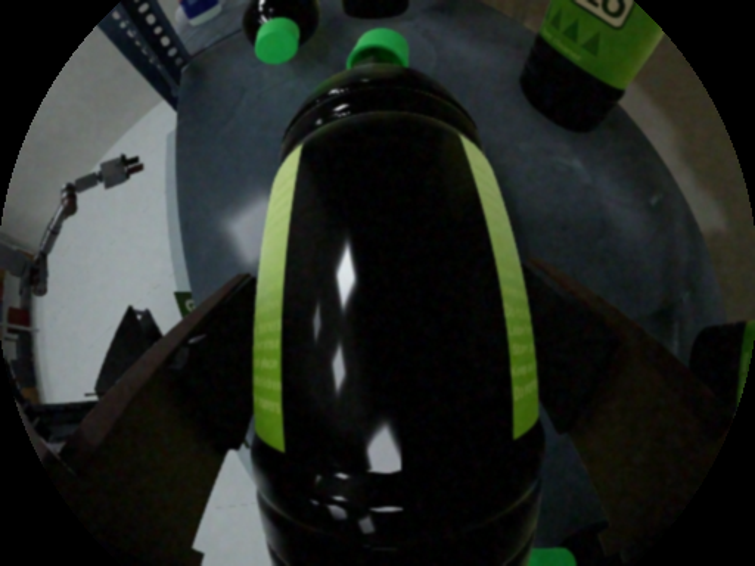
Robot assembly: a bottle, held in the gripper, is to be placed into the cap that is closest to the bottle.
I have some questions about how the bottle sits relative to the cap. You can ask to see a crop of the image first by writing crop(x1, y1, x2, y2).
crop(300, 0, 530, 230)
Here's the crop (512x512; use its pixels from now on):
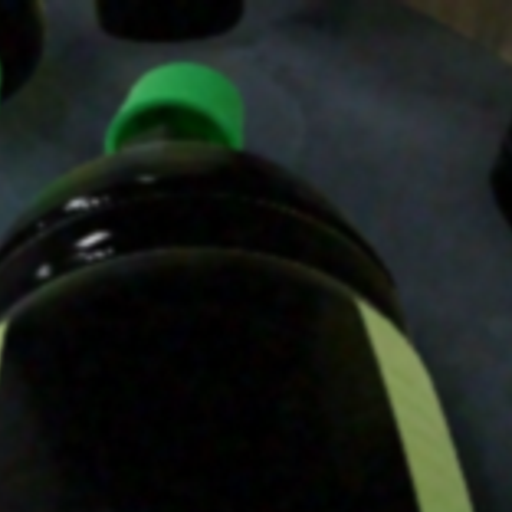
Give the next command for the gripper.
Swing the bottle's tail end 9° to the left and 7° further from the camera, pivoting on its leading end. Shift the bottle 2 mm nearer to the camera. Then push it straight in.
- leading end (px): [168, 171]
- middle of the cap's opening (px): [172, 152]
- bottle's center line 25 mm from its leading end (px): [172, 228]
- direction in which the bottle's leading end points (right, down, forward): [-0.04, -0.95, 0.30]
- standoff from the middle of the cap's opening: 6 mm
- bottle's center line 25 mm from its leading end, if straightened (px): [148, 236]
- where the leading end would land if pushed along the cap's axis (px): [172, 157]
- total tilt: 12°
